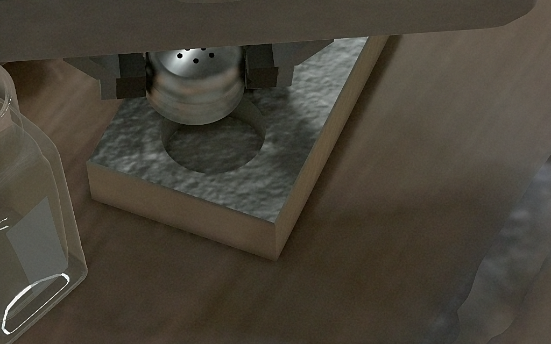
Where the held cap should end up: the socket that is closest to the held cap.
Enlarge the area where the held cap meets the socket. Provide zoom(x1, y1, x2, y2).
zoom(0, 0, 310, 310)
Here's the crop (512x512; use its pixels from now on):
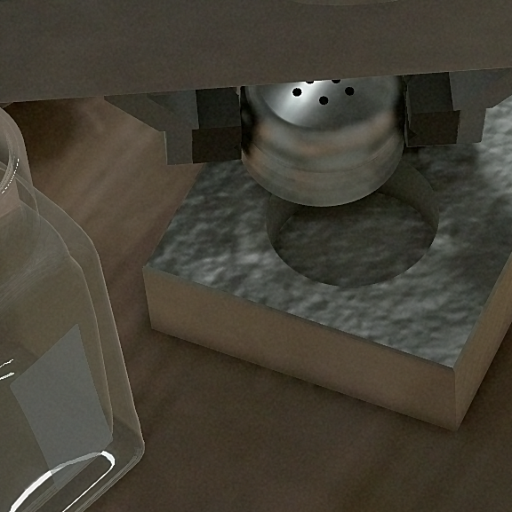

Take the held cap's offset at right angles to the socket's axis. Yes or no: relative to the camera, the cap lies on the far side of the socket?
Yes

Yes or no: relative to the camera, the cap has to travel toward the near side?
Yes

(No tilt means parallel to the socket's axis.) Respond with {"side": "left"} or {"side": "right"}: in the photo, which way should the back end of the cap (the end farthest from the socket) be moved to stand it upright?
{"side": "left"}

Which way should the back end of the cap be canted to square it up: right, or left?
It should be canted left.

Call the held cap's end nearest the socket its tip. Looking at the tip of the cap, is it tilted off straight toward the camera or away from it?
Away

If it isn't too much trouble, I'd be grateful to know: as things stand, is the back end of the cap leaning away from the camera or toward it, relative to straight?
Toward
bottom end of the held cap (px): (320, 137)
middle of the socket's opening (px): (352, 216)
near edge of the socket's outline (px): (358, 286)
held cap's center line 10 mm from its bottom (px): (321, 107)
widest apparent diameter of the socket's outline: 173 px
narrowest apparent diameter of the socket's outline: 137 px
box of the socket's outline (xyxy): [266, 149, 438, 286]
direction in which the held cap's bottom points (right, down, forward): [-0.05, 0.54, 0.84]
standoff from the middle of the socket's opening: 2.2 mm
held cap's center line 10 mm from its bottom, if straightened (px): (318, 105)
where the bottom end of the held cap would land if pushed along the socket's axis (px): (321, 144)
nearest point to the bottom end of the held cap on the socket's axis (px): (352, 209)
